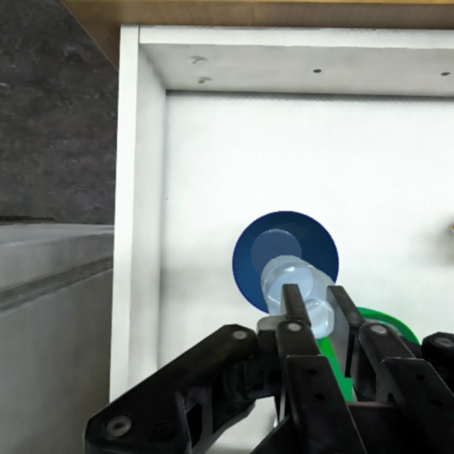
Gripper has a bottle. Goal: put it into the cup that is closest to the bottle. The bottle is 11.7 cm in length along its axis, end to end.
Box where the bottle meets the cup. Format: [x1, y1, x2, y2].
[170, 170, 400, 400]
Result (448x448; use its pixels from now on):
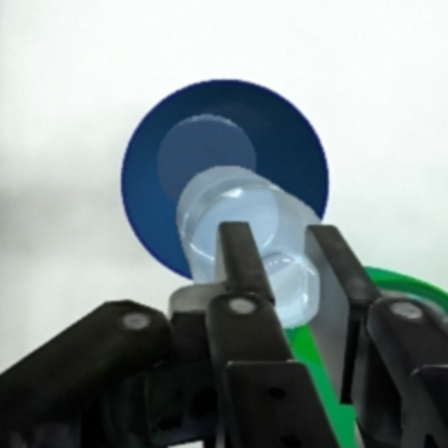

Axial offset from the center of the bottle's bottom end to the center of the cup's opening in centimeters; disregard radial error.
Hard to tell when looking along the axis: probably 0.00 to 2.30 cm. A side view would help.
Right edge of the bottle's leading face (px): (278, 216)
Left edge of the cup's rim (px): (124, 182)
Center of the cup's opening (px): (224, 182)
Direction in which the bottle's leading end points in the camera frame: [0.05, 0.00, 1.00]
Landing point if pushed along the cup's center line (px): (226, 214)

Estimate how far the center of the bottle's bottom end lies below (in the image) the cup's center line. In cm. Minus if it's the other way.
1.19
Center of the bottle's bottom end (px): (227, 215)

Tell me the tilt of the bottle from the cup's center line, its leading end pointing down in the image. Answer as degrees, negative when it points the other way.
1
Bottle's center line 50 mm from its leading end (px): (244, 239)
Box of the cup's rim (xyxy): [125, 82, 326, 281]
